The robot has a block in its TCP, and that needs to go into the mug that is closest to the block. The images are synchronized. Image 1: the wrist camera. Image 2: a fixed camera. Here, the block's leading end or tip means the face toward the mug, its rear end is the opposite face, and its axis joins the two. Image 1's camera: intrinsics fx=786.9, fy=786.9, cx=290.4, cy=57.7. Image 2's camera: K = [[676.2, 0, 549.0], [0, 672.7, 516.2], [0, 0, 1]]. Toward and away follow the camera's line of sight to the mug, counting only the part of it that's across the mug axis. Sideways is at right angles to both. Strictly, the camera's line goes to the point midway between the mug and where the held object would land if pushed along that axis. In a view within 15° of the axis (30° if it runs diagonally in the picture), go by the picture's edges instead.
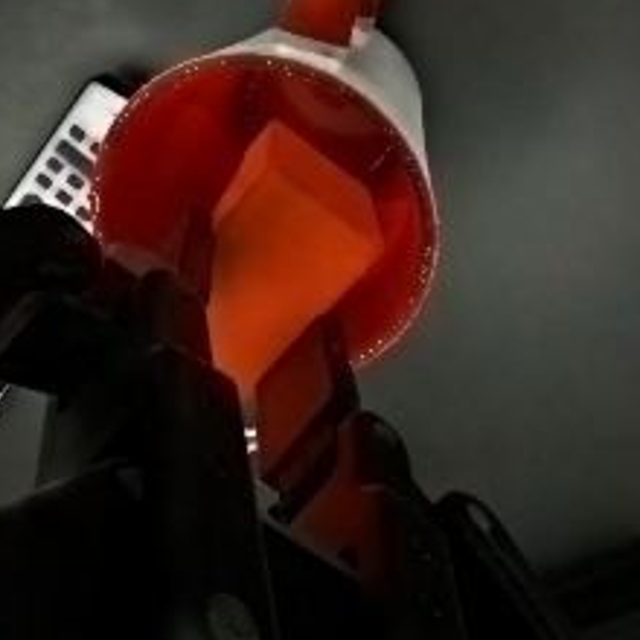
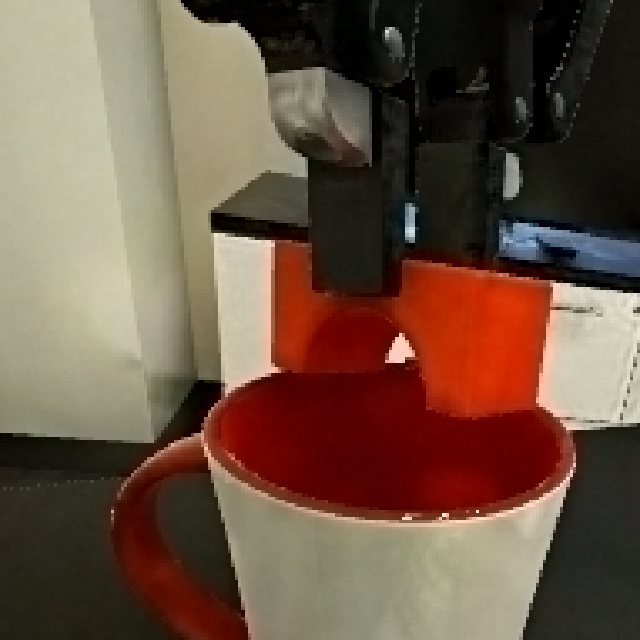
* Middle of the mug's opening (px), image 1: (254, 229)
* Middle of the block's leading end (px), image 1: (242, 245)
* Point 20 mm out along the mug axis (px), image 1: (232, 266)
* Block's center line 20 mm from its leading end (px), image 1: (237, 289)
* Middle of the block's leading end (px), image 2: (402, 388)
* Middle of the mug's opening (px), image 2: (401, 423)
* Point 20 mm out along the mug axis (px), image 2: (405, 347)
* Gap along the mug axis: 0.96 cm
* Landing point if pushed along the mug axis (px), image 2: (400, 423)
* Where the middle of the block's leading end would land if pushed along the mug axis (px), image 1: (252, 228)

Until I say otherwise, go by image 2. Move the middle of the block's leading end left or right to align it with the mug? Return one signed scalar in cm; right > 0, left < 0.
0.01

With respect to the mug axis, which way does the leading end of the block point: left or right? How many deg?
Left, 1.5°

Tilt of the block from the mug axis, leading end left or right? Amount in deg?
Left, 1.5°

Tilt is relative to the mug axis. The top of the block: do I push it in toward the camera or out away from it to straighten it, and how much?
In toward the camera, 12.0 degrees

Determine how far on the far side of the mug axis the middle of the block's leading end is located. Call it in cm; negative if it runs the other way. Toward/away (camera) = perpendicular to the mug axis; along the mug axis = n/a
-0.05

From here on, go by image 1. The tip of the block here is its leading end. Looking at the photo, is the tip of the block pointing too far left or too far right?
It's pointing too far left.

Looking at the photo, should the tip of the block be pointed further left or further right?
It should be pointed further right.
